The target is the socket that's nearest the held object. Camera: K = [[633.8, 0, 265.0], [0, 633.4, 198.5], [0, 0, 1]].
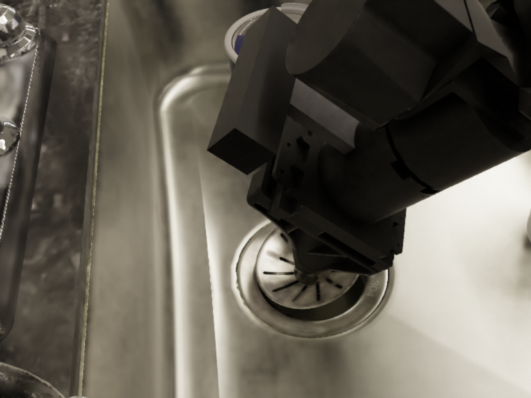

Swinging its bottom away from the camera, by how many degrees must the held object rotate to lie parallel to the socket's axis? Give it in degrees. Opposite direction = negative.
-2
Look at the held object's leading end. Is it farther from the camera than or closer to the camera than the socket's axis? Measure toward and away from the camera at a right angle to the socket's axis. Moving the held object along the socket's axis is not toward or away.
closer
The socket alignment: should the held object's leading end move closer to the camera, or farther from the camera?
farther
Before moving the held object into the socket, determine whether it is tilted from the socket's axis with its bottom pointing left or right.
right
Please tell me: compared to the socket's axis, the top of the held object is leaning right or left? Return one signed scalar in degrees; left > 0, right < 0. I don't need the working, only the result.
13
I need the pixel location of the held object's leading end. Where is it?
(313, 269)
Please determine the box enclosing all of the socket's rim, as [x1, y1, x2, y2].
[234, 209, 391, 338]
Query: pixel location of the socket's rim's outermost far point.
(308, 209)
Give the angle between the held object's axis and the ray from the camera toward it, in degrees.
36°
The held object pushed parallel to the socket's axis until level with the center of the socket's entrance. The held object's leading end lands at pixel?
(314, 273)
